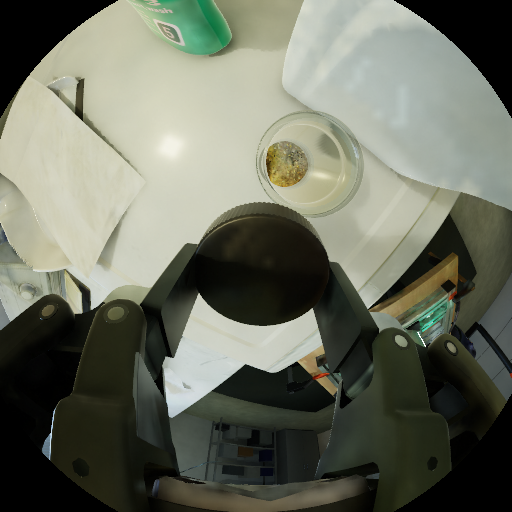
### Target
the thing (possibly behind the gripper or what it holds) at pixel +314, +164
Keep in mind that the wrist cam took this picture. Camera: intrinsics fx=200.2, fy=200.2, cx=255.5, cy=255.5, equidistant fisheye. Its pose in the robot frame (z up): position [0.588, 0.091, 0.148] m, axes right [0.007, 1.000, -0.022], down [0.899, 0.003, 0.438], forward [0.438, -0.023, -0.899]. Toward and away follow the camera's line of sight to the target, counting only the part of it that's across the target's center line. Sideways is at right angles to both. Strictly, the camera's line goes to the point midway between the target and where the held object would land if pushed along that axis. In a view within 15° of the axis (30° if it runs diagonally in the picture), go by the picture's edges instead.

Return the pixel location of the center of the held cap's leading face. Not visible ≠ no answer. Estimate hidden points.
(261, 262)

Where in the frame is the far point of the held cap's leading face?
(288, 301)

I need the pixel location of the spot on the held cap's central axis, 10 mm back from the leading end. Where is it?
(260, 277)

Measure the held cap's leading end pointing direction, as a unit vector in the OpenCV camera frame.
[0.05, -0.52, 0.85]

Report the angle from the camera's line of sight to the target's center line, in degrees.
15 deg

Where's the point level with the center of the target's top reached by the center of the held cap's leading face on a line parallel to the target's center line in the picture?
(261, 255)

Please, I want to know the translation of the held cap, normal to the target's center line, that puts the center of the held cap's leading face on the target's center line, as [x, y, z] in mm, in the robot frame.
[-39.6, 20.7, 0.0]

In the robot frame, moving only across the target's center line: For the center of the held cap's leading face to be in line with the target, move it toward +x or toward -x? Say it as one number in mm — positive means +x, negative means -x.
-39.6

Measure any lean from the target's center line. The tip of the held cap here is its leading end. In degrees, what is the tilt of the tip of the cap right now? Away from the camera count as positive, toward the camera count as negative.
-4°

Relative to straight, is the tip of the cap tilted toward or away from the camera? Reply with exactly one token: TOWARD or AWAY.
TOWARD

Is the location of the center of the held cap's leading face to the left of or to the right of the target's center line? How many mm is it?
Left, 37.8 mm

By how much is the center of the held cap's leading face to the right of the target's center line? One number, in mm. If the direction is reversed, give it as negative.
-37.8

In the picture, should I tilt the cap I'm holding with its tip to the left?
Yes

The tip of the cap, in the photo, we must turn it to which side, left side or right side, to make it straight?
left

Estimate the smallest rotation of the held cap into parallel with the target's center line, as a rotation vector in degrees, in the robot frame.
[-2, -6, 0]

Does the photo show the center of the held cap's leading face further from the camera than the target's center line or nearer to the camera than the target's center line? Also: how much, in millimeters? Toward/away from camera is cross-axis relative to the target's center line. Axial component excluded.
Further, 23.8 mm

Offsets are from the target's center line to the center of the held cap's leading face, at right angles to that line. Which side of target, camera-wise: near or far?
Far.

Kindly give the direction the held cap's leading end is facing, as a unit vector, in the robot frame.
[-0.10, 0.03, -0.99]

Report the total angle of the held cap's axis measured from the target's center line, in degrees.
6 deg
